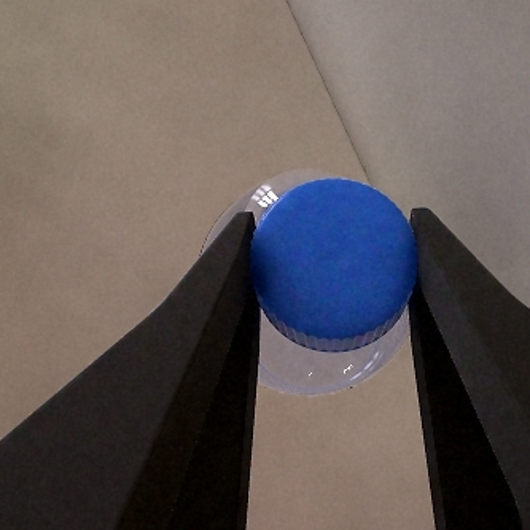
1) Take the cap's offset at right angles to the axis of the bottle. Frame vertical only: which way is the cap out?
Toward the bottom
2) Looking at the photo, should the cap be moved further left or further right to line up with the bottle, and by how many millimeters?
Further left, 5.6 mm
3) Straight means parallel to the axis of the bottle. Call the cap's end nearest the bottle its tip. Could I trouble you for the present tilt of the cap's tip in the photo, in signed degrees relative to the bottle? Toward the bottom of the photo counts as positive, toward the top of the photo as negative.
+3.4°
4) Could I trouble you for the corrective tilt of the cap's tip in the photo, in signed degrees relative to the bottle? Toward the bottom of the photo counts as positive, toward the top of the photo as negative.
-3.4°
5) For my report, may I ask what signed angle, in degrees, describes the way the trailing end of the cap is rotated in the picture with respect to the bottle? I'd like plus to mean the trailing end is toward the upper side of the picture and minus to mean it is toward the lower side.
+3.4°
